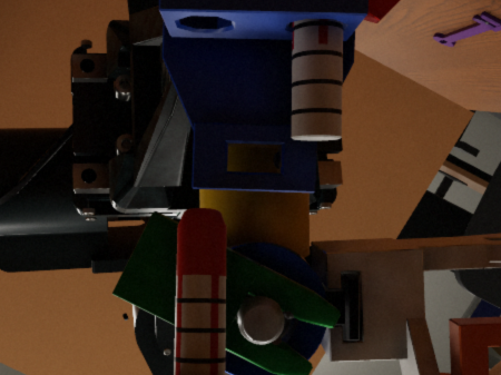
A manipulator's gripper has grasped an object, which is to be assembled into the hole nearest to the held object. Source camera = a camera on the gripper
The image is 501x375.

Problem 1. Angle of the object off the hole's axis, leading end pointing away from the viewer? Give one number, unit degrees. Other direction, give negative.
13.4

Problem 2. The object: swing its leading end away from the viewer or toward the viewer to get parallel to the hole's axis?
toward
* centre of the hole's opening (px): (205, 24)
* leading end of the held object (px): (202, 211)
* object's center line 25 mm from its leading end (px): (199, 350)
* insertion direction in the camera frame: [0.02, -1.00, -0.04]
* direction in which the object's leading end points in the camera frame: [0.01, -0.98, 0.19]
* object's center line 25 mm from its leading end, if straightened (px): (199, 344)
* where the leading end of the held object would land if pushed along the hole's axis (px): (205, 24)
